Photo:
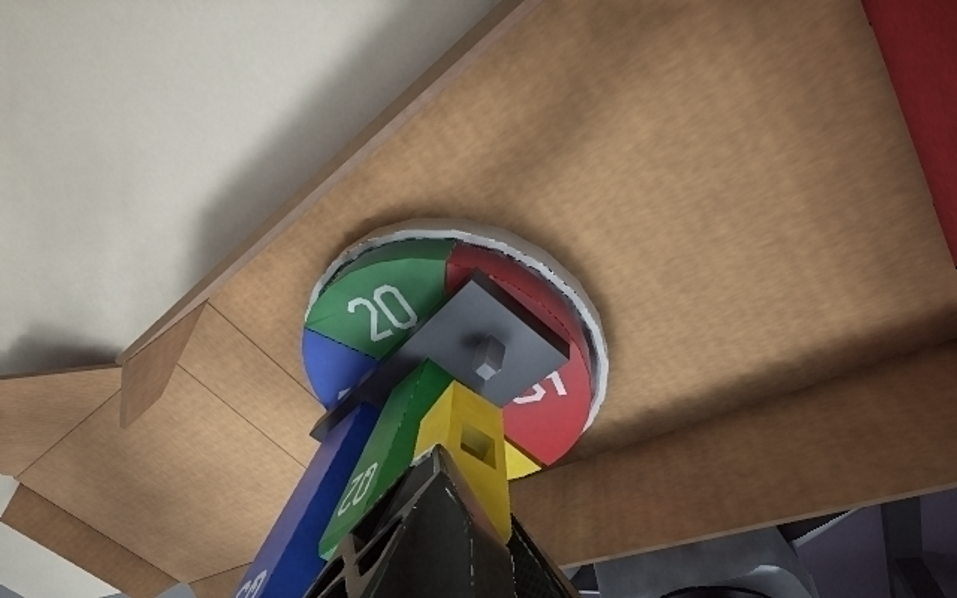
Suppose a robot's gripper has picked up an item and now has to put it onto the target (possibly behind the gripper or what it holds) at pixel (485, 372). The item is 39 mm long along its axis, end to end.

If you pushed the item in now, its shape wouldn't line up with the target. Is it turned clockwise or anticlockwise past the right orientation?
It's turned anticlockwise past it.

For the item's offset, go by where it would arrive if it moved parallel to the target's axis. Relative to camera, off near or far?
Near

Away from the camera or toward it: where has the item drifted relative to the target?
Toward it

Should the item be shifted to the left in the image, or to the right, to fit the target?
It should be shifted to the right.

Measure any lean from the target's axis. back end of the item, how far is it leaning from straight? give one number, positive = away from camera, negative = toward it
-15°

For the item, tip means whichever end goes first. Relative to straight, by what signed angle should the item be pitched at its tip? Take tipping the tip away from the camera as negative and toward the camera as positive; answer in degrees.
+15°

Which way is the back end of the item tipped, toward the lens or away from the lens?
Toward the lens

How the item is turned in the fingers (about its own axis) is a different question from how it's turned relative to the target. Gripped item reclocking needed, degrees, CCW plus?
-14°

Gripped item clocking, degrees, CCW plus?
+14°

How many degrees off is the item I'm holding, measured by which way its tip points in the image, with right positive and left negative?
-7°

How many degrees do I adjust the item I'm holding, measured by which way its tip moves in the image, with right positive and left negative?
7°
